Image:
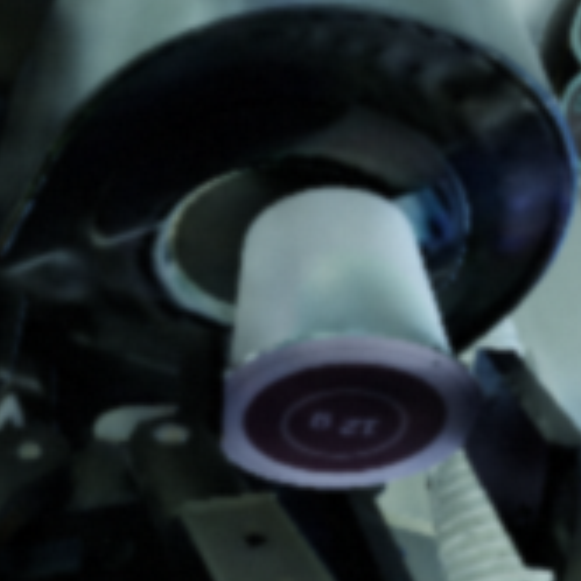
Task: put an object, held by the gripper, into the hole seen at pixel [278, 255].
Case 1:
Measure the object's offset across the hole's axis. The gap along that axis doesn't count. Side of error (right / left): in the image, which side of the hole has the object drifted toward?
Right
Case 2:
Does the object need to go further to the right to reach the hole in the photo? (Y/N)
N
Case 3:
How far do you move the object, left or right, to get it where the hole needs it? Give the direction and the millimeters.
11.0 mm left
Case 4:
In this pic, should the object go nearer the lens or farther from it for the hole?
Farther
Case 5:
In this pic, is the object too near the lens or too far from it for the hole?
Too near
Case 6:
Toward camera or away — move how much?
5.9 mm away from the camera.
